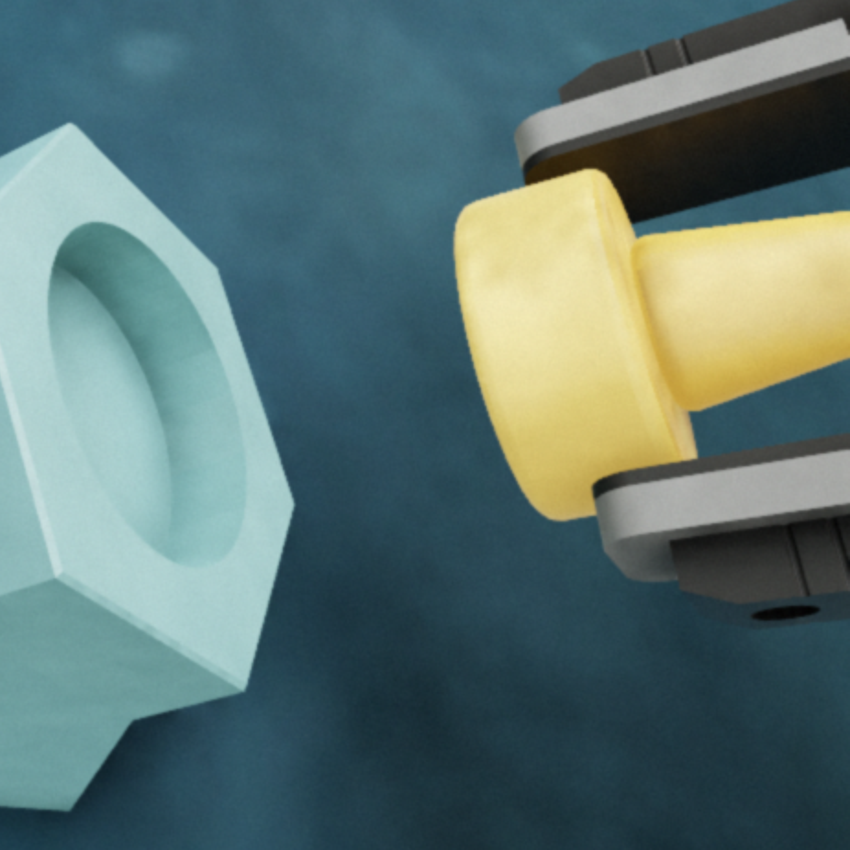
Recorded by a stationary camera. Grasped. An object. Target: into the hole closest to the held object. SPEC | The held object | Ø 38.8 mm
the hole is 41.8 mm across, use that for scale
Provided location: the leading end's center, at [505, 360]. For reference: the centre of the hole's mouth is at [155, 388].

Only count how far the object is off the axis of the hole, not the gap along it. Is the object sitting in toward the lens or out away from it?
out
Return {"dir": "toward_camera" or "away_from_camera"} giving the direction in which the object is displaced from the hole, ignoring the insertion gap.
{"dir": "away_from_camera"}
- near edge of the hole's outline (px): [67, 412]
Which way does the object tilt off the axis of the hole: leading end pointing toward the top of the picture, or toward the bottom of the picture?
up
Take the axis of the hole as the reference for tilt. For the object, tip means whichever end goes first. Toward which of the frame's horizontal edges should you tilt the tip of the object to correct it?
Toward the bottom edge
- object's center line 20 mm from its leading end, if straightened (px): [671, 302]
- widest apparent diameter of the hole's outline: 365 px
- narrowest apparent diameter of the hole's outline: 162 px
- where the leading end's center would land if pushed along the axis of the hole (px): [259, 445]
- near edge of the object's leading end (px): [473, 378]
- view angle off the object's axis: 79 deg
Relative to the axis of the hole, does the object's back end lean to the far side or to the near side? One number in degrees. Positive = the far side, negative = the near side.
0
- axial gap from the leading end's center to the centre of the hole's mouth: 3.41 cm
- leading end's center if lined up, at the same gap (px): [426, 284]
